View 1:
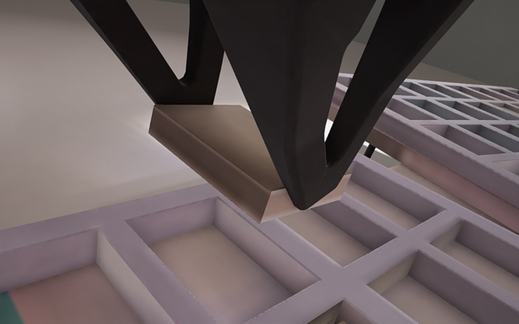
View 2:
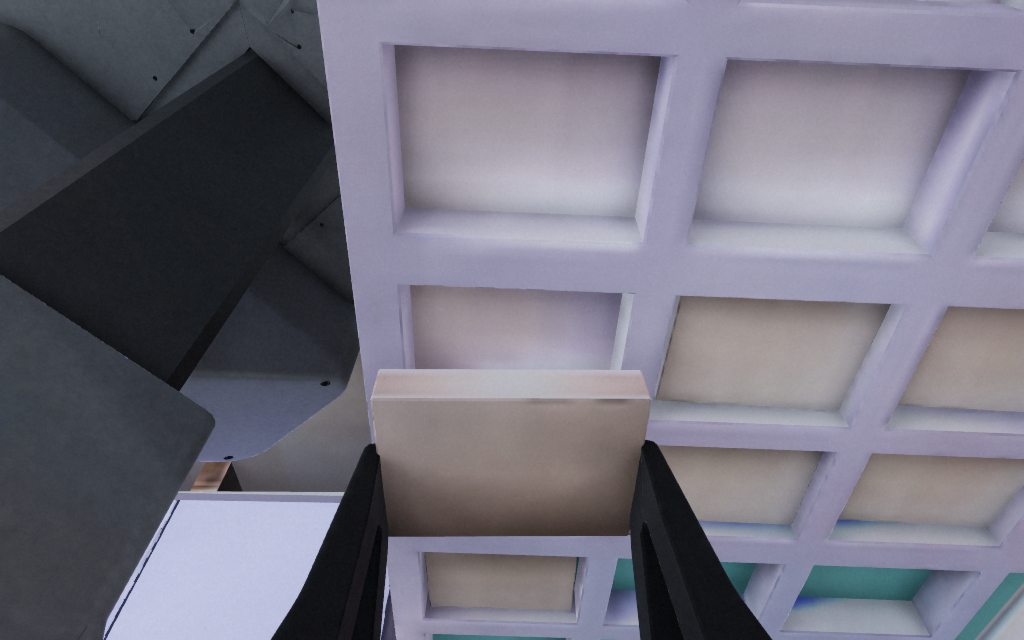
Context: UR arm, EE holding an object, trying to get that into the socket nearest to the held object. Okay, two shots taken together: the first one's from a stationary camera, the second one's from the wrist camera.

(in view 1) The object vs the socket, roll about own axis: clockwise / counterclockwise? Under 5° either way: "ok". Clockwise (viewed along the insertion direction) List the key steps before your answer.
Across its leading end, its midline runs from (194, 130) to (304, 211)
Matched to the socket, that would run from (195, 130) to (303, 211)
So it's rolled about 1° counterclockwise
Final answer: ok
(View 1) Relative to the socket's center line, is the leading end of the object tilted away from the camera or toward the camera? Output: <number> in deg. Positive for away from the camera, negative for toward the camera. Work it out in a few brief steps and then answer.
Leading end at (243, 166)
10 mm back along its center line: (252, 137)
If it were straight, that would be at (249, 137)
The difference has a component of 0.4 px away from the camera
At about 1.21 px/mm, that's 0.4 / 1.21 = 0.3 mm
Its rear end leans asin(0.3 / 10) = 2° that way, so its leading end points toward the camera
Final answer: -2
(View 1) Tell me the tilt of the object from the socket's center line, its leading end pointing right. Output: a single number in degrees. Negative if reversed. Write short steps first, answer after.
Leading end at (243, 166)
10 mm back along its center line: (252, 137)
If it were straight, that would be at (249, 137)
The difference has a component of 2.6 px right
At about 3.29 px/mm, that's 2.6 / 3.29 = 0.8 mm
Its rear end leans asin(0.8 / 10) = 5° that way, so its leading end points left
Final answer: -5
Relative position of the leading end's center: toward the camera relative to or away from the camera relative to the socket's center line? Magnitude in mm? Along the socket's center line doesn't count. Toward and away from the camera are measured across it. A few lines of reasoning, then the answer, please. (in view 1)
View 1: leading end at (243, 166), socket at (221, 250)
View 2: leading end at (509, 440), socket at (513, 356)
Let g be the gap along the axis, d the offset away from view 1's camera, and s the offset to the right in view 1
s ≈ 1.2 mm
In view 1 it looks 26.4 mm out along the axis: 0.8 g + 0.6 d = 26.4
In view 2 it looks 17.8 mm out along the axis: 0.62 g - 0.58 d - 0.53 s = 17.8
Solving: g = 31.5 mm, d = 1.9 mm
Final answer: Away, 1.9 mm
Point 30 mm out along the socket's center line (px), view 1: (237, 172)
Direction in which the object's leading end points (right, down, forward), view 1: [-0.29, 0.88, 0.38]
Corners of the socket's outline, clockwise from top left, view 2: (398, 284), (635, 294), (613, 419), (407, 411)
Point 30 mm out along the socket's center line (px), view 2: (511, 442)
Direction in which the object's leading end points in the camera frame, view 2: [-0.02, -0.51, 0.86]
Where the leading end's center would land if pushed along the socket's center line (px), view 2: (511, 349)
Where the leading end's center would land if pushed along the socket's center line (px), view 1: (225, 247)
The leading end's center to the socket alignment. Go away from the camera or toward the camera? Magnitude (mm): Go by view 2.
Away, 2.4 mm
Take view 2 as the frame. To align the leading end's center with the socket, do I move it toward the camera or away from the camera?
Away
